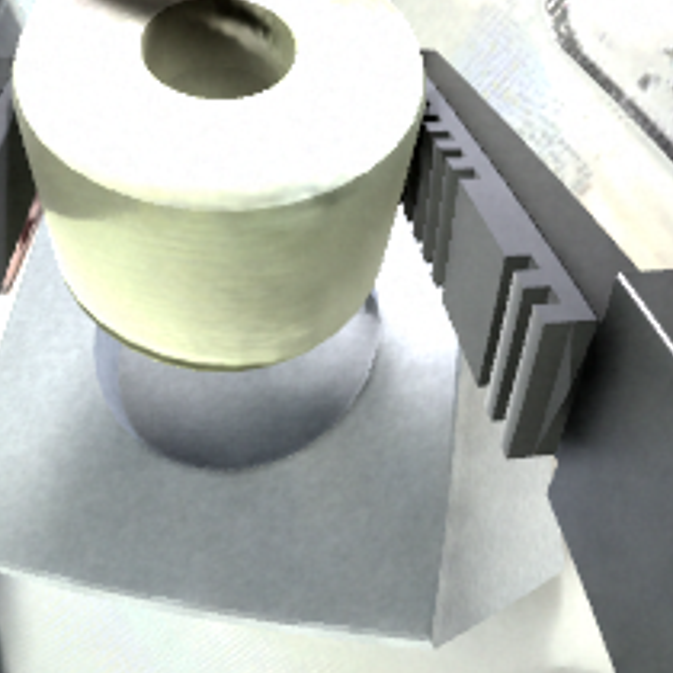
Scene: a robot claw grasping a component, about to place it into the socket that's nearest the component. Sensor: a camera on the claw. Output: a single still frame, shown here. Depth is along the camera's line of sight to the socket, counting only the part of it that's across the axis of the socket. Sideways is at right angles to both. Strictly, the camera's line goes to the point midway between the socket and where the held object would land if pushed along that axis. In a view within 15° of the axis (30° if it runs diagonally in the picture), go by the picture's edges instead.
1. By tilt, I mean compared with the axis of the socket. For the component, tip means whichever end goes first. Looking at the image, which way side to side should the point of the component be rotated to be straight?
Right
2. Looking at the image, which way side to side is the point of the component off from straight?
Left
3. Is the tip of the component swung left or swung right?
It's swung left.
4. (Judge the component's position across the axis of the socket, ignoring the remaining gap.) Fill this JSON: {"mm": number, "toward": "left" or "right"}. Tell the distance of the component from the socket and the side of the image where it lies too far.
{"mm": 5.2, "toward": "right"}
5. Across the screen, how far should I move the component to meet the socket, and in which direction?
5.2 mm to the left
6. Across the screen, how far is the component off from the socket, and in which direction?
5.2 mm to the right
